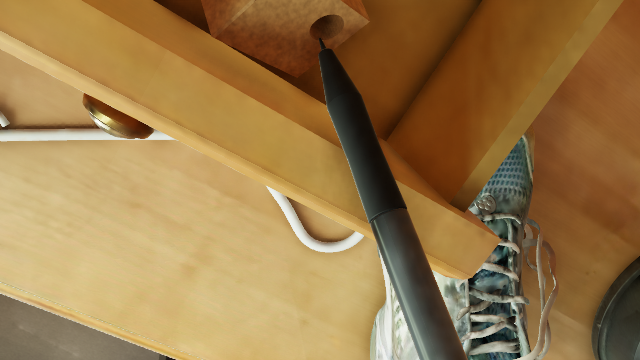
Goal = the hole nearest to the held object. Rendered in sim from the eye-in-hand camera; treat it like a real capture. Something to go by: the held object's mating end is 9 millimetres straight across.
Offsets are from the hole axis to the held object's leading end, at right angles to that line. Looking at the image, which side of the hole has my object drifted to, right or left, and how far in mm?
Left, 2.7 mm

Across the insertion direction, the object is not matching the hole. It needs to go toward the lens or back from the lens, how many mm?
Back from the lens, 2.3 mm.

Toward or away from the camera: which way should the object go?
Away from the camera

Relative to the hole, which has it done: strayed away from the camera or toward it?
toward
